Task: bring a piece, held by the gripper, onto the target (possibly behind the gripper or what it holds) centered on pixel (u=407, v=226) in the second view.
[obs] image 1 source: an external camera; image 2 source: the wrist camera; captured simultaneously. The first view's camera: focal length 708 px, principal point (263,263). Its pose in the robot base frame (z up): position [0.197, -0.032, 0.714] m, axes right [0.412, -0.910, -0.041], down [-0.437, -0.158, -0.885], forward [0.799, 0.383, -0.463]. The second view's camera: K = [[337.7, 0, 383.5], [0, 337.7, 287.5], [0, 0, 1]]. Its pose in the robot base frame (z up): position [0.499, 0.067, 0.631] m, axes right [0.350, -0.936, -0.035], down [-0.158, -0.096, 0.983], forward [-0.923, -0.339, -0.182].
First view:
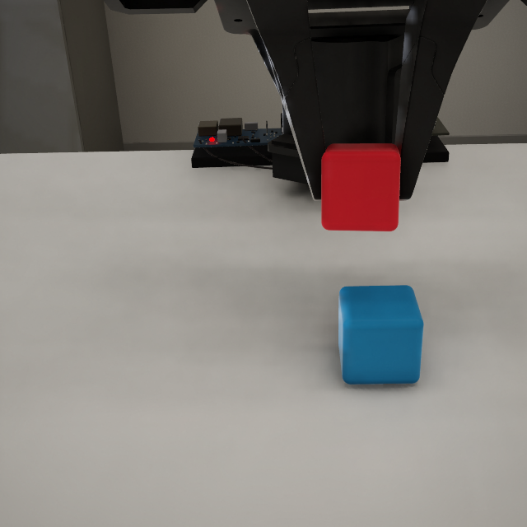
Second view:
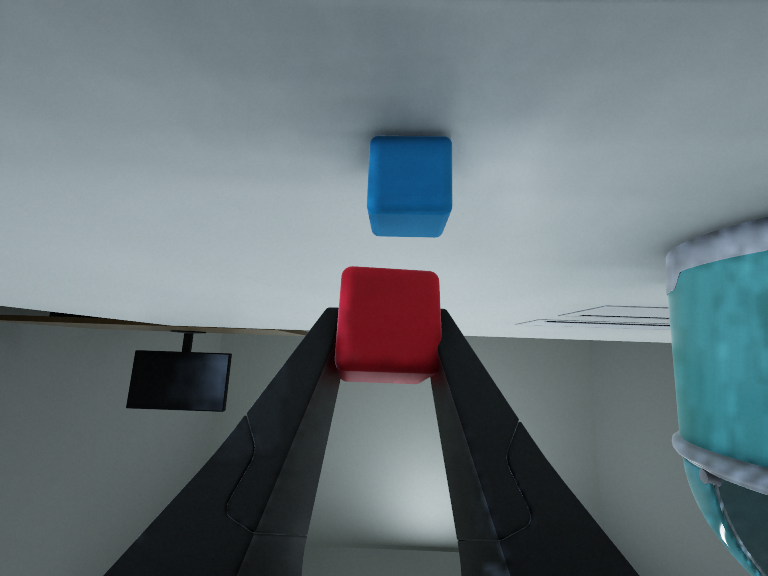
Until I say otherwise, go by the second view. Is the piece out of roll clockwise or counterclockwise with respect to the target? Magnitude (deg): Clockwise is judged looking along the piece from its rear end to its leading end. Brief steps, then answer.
Across its leading end, its midline runs from (344,282) to (429,287)
Matched to the target, that would run from (344,284) to (429,285)
So it's rolled about 7° clockwise
Answer: Clockwise, 7°
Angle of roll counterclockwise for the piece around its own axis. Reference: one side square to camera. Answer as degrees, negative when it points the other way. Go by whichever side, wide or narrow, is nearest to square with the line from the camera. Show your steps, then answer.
Across its leading end, its midline runs from (344,282) to (429,287)
Square to the camera, that would run from (344,283) to (429,285)
So it's rolled about 5° clockwise
Answer: -5
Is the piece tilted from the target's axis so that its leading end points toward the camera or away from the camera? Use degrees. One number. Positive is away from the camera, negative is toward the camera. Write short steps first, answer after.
If it were straight, the piece would be seen about 79° from end-on
It's seen about 67° from end-on
Its rear end leans 79 - 67 = 12° toward the camera, so its leading end points away from the camera
Answer: +12
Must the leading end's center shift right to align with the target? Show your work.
Leading end at (387,284), target at (407,226)
Gap along the axis ≈ 22.9 mm
Pushed straight on, it lands at (389,209)
Its miss has a component of 18.8 px left
Scale that way ≈ 3.15 px/mm
Offset = 18.8 / 3.15 = 6.0 mm
Answer: Yes
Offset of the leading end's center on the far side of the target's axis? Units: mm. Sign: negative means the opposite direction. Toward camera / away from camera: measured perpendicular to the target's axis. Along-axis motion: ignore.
-13.7
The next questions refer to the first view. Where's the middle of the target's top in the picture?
(379,301)
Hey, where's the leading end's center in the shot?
(360,223)
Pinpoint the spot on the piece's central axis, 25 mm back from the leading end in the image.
(361,150)
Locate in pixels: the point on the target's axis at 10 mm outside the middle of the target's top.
(380,275)
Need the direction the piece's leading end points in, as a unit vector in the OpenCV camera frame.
[0.02, 0.96, 0.28]
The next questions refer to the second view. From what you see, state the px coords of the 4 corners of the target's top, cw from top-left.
(367,211), (451,212), (440,239), (373,237)
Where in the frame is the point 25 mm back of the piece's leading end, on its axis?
(384,374)
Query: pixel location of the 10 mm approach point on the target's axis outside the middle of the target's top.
(407,255)
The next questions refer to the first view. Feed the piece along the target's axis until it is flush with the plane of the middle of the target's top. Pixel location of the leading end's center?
(358,282)
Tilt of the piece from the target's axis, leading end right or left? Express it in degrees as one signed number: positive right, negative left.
0
